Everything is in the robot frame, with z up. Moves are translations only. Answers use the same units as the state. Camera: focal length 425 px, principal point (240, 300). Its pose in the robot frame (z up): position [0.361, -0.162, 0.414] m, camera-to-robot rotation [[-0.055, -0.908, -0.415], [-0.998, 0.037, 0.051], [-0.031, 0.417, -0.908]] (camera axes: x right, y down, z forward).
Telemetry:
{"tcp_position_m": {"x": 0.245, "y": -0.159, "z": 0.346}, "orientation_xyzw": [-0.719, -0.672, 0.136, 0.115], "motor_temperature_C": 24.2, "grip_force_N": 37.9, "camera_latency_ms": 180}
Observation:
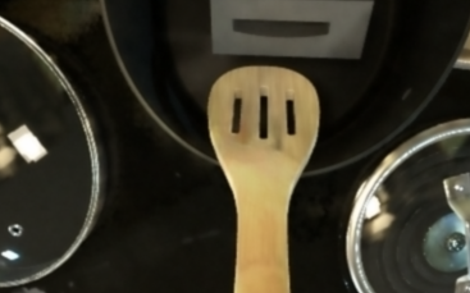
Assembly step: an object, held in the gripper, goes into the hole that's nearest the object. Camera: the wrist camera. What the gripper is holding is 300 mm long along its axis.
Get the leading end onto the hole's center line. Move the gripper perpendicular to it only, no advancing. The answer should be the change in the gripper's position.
{"x": 0.013, "y": -0.009, "z": 0.009}
